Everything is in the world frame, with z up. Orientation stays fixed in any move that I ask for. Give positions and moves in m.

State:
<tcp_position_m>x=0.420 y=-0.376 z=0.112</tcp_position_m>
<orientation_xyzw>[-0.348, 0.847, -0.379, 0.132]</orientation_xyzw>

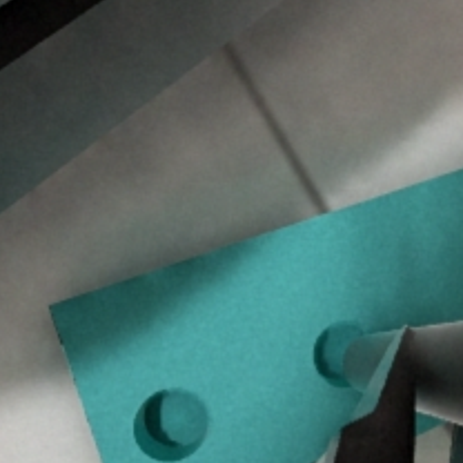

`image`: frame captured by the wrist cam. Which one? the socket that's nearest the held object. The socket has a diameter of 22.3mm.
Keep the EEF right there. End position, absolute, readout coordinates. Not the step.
x=0.420 y=-0.376 z=0.112
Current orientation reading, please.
[-0.348, 0.847, -0.379, 0.132]
